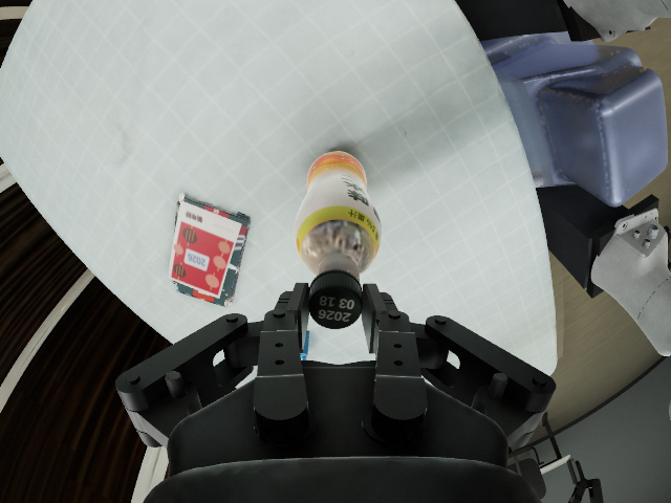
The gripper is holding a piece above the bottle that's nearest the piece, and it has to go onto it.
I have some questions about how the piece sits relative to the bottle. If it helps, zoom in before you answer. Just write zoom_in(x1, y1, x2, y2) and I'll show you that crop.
zoom_in(270, 240, 380, 350)
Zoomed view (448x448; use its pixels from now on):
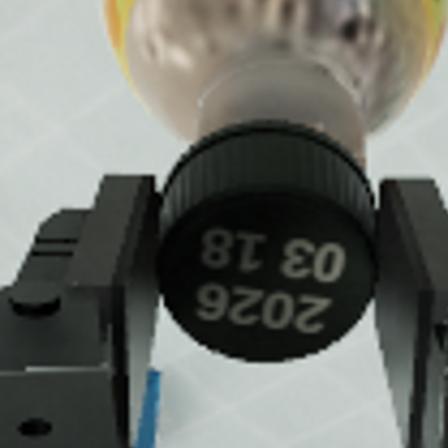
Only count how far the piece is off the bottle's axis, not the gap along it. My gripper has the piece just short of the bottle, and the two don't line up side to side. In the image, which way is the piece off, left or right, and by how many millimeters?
Left, 2.0 mm
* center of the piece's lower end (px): [267, 214]
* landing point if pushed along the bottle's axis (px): [266, 190]
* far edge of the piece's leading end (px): [269, 301]
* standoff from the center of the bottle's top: 5.3 mm
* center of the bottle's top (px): [280, 189]
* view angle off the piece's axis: 32°
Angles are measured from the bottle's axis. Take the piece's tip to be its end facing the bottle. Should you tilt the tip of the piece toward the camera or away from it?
toward
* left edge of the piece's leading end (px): [157, 216]
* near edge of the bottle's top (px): [279, 120]
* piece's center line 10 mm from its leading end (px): [267, 254]
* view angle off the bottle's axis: 40°
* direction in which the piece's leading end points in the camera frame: [0.00, -0.41, 0.91]
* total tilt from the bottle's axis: 9°
